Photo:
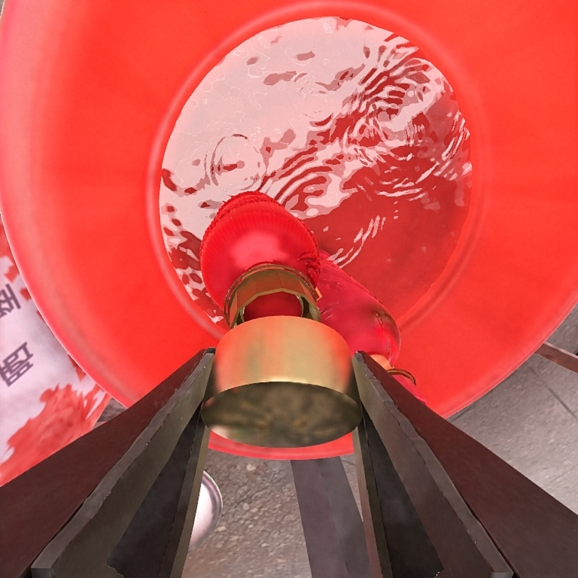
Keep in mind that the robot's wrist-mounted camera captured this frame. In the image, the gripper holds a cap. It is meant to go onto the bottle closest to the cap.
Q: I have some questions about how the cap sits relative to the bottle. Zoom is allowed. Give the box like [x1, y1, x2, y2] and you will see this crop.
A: [110, 200, 400, 490]
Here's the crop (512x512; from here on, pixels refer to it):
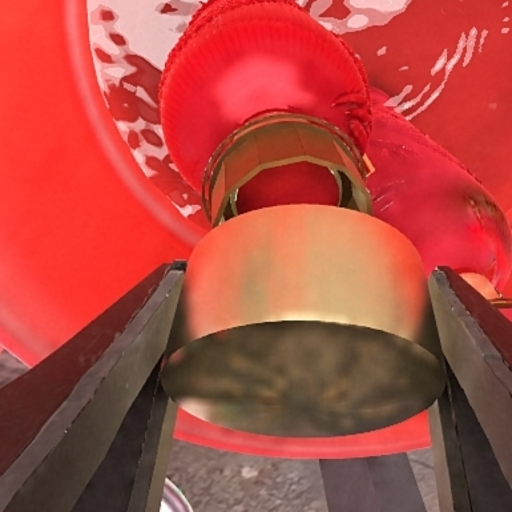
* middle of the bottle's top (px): [296, 229]
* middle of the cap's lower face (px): [306, 279]
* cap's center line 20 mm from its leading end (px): [304, 379]
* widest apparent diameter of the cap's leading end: 235 px
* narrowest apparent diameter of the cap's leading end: 133 px
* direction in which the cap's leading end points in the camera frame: [0.00, -0.68, 0.73]
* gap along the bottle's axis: 25.4 mm
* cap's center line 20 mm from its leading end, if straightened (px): [325, 358]
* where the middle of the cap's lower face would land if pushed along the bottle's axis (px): [289, 212]

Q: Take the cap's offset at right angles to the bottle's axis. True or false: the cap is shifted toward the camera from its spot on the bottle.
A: True

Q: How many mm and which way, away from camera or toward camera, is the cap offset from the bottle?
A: 5.6 mm toward the camera.

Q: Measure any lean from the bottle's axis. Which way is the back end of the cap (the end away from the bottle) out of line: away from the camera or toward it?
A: Away from the camera

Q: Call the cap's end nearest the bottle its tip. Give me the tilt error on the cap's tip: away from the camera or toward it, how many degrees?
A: Toward the camera, 15°

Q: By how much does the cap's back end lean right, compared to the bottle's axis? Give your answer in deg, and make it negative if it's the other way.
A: -13

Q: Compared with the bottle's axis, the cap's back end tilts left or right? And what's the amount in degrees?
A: left, 13°
